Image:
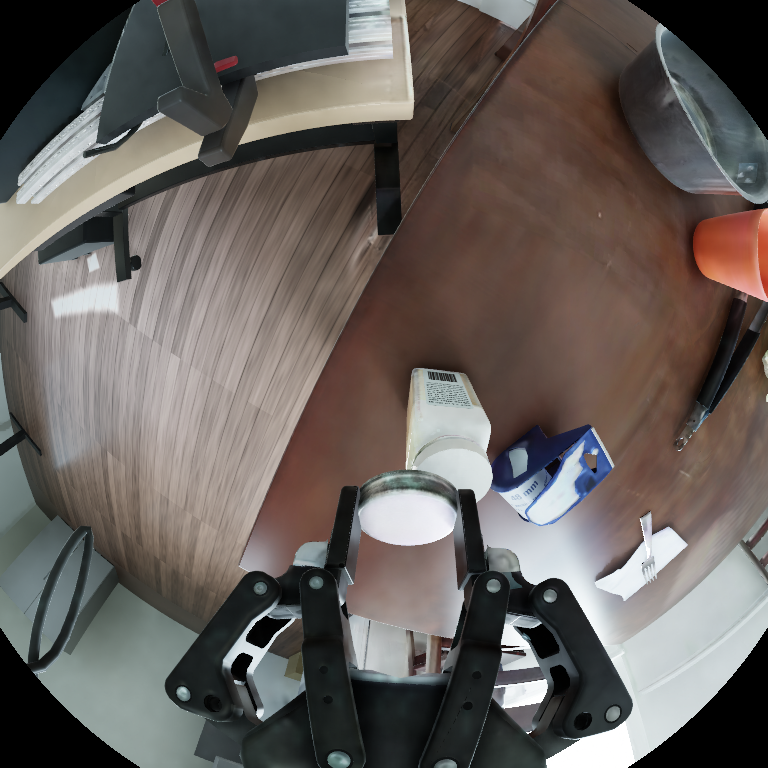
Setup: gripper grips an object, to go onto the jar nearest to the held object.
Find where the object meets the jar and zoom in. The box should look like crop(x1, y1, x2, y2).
crop(230, 320, 520, 610)
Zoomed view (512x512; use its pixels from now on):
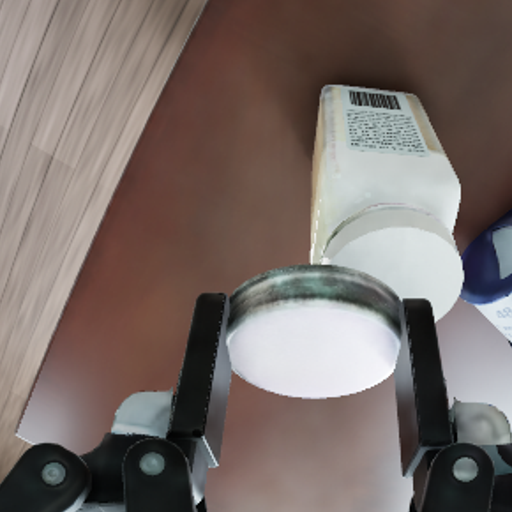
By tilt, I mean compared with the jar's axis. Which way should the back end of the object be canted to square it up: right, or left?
It should be canted right.
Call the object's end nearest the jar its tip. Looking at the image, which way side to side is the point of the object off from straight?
Right
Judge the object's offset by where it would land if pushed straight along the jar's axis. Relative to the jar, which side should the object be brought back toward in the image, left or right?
Right
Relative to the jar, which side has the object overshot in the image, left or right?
Left
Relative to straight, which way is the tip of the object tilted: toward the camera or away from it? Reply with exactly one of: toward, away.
toward
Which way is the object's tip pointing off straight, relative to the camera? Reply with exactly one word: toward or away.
toward
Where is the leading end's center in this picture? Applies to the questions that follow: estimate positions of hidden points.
(314, 321)
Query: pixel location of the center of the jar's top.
(393, 286)
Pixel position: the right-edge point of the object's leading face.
(405, 315)
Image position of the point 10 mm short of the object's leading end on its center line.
(313, 355)
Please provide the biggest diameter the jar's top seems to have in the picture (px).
144 px
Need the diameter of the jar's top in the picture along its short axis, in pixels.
108 px
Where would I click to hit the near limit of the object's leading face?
(302, 262)
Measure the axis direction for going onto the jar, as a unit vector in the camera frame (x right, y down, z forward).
[0.07, -0.36, 0.93]
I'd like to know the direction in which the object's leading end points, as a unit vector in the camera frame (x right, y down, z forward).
[0.08, -0.53, 0.84]
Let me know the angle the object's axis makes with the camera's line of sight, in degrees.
54°
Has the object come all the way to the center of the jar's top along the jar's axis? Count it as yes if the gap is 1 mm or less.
No
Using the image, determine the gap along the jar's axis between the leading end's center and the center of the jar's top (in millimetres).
14 mm
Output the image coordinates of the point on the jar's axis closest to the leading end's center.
(399, 320)
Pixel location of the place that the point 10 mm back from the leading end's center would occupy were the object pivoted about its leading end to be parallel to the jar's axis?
(313, 350)
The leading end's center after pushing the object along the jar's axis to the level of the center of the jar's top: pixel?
(314, 287)
